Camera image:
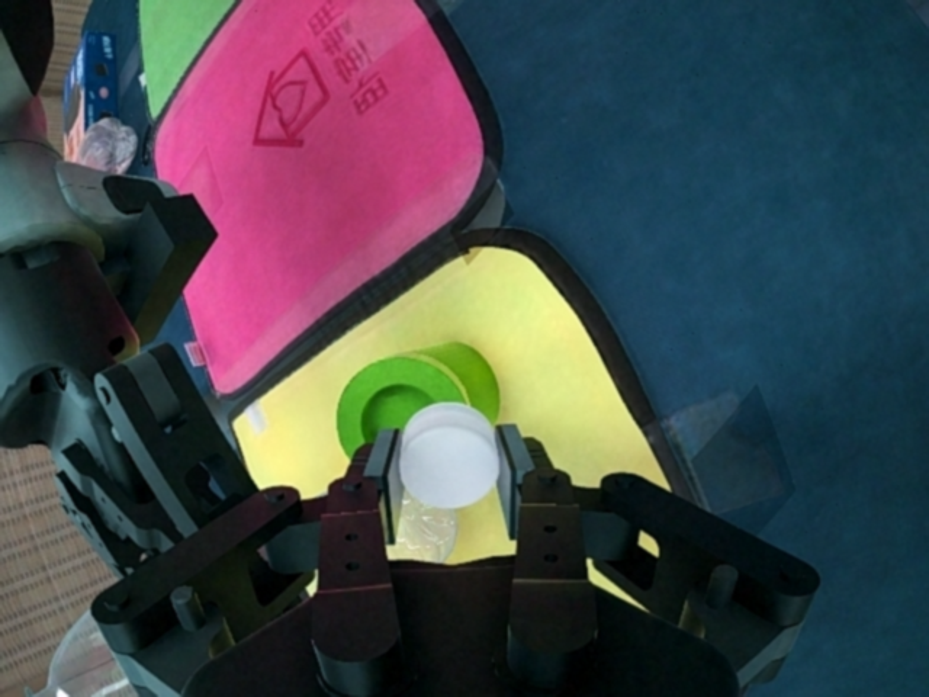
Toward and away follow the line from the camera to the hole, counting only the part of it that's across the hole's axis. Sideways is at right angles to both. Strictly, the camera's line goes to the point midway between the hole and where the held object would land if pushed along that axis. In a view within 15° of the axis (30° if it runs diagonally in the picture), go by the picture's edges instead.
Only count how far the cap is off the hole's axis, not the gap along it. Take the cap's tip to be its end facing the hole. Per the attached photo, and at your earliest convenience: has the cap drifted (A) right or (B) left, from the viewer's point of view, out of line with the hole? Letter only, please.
A
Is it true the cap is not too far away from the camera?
Yes
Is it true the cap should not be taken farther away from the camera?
No
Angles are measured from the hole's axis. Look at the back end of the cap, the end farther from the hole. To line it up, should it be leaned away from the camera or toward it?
Toward it
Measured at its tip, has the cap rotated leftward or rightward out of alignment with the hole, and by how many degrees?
Leftward, 10.1°
